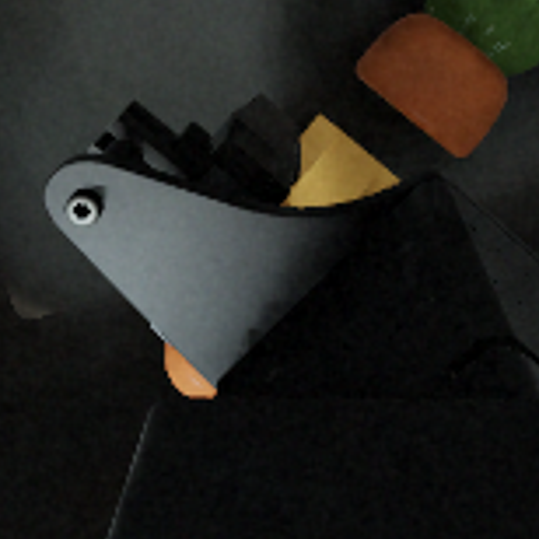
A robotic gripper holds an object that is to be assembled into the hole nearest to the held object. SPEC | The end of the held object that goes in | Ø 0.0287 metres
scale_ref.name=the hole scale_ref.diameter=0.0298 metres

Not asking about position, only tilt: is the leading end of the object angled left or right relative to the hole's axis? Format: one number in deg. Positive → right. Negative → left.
0
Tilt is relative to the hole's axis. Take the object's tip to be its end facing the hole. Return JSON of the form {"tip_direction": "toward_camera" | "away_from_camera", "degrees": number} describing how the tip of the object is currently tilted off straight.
{"tip_direction": "away_from_camera", "degrees": 5}
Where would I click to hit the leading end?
(371, 156)
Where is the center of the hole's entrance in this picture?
(406, 115)
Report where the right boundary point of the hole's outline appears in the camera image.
(453, 154)
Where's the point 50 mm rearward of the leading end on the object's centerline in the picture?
(232, 326)
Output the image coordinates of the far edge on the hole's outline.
(406, 115)
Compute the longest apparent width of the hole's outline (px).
120 px
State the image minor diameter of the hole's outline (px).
1 px
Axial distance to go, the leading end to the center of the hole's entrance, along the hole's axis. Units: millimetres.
12 mm
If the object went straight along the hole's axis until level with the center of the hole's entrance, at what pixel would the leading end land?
(404, 114)
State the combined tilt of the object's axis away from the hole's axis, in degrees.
5°
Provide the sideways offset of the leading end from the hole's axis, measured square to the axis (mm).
16 mm
